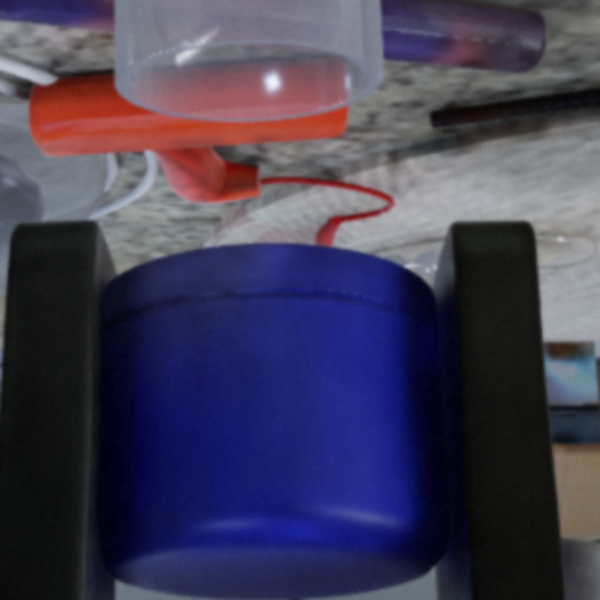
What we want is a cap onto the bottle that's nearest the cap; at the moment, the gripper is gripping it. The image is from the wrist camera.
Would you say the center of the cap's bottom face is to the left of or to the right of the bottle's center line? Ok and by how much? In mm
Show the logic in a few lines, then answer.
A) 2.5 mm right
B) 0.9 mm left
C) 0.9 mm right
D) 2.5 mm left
Leading end at [264, 307], bottle at [249, 83]
Gap along the axis ≈ 21.1 mm
Pushed straight on, it lands at [258, 85]
Its miss has a component of 9.1 px right
Scale that way ≈ 10.66 px/mm
Offset = 9.1 / 10.66 = 0.9 mm
So: C
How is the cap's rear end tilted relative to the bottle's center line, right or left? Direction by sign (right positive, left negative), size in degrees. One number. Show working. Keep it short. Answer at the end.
Leading end at [264, 307]
20 mm back along its center line: [269, 533]
If it were straight, that would be at [269, 538]
The difference has a component of 0.6 px left
At about 11.8 px/mm, that's 0.6 / 11.8 = 0.1 mm
Its rear end leans asin(0.1 / 20) = 0° that way
So: 0
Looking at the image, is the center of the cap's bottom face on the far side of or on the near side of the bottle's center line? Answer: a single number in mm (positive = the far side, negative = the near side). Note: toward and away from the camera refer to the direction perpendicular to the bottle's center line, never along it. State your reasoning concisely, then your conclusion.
Leading end at [264, 307], bottle at [249, 83]
Gap along the axis ≈ 21.1 mm
Pushed straight on, it lands at [258, 85]
Its miss has a component of 1.7 px to the far side
Scale that way ≈ 3.4 px/mm
Offset = 1.7 / 3.4 = 0.5 mm
So: +0.5
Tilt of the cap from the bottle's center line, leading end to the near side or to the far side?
far side
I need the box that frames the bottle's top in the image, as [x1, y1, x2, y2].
[114, 36, 385, 122]
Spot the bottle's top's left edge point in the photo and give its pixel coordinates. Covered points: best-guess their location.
[114, 87]
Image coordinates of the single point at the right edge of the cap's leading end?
[434, 304]
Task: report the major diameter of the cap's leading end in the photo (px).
342
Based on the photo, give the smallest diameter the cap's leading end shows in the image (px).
121
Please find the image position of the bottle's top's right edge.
[385, 80]
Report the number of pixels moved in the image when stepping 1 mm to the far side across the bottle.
3.4
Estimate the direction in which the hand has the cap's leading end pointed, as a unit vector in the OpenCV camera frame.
[-0.01, -0.89, 0.45]
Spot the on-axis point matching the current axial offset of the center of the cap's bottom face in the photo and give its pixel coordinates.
[254, 307]
